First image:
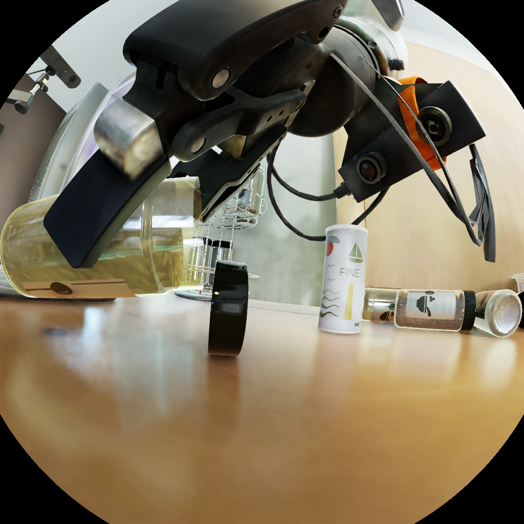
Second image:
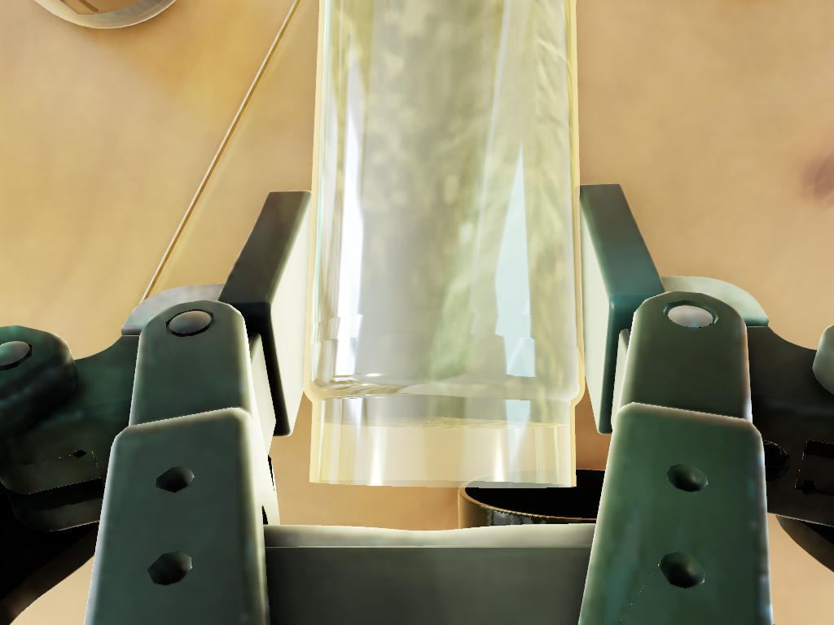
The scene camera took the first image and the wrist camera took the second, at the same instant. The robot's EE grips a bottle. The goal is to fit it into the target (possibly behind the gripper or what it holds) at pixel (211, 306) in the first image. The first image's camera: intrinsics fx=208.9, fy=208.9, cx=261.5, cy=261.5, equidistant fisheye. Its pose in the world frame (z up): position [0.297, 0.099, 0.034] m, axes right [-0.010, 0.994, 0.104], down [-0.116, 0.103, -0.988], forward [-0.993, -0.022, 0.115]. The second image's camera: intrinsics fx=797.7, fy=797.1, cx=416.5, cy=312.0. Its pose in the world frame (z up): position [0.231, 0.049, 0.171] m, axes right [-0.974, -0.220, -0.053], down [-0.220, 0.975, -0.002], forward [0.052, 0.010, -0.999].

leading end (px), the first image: [199, 232]
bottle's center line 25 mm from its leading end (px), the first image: [134, 237]
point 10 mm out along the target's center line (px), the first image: [190, 304]
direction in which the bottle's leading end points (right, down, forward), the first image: [0.98, -0.06, 0.21]
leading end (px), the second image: [442, 483]
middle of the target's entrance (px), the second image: [577, 490]
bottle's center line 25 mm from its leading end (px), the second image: [443, 320]
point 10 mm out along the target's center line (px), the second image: [576, 436]
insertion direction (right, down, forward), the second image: [0.01, 1.00, -0.01]
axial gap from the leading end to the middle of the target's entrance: 7 mm
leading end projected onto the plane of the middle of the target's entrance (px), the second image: [442, 529]
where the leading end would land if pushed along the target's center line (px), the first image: [218, 235]
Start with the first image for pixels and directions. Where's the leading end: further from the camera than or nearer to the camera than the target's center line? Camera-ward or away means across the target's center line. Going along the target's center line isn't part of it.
nearer
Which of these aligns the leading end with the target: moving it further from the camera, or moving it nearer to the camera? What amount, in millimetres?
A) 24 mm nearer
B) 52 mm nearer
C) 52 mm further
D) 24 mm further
D
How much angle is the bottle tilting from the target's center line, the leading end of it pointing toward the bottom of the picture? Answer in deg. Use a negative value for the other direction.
-10
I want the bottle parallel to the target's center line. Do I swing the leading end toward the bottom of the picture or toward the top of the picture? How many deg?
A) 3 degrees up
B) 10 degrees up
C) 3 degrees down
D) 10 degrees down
D
